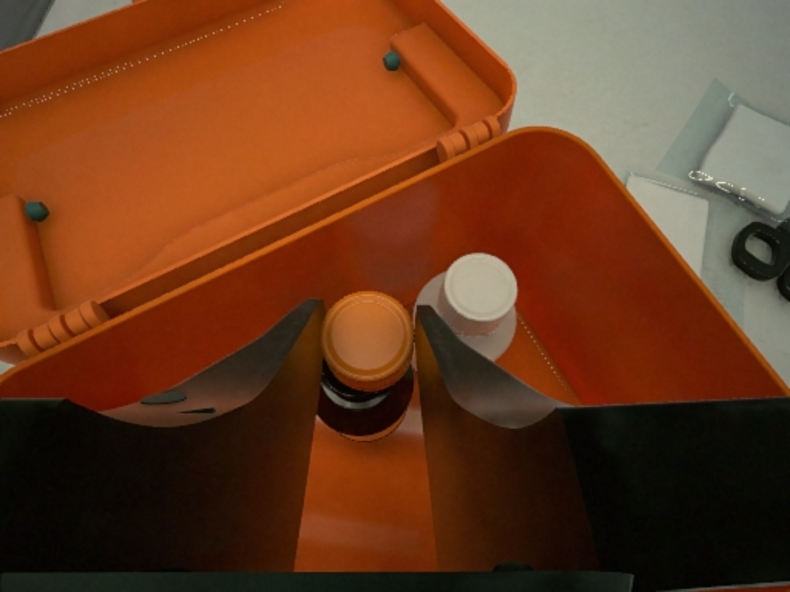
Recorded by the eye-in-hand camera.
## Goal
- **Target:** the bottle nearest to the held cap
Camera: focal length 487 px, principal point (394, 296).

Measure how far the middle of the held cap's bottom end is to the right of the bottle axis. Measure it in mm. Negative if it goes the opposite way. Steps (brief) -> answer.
Lower end at (369, 346), bottle at (355, 363)
Gap along the axis ≈ 13.1 mm
Pushed straight on, it lands at (370, 355)
Its miss has a component of 14.6 px to the right
Scale that way ≈ 2.83 px/mm
Offset = 14.6 / 2.83 = 5.2 mm
=> 5.2
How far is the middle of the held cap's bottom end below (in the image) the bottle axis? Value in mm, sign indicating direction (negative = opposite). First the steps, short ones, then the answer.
Lower end at (369, 346), bottle at (355, 363)
Gap along the axis ≈ 13.1 mm
Pushed straight on, it lands at (370, 355)
Its miss has a component of 8.4 px toward the top of the picture
Scale that way ≈ 2.79 px/mm
Offset = 8.4 / 2.79 = 3.0 mm
=> -3.0
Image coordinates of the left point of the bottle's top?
(321, 363)
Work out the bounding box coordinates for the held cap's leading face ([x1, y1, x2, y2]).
[324, 304, 413, 391]
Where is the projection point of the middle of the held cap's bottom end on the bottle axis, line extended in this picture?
(353, 355)
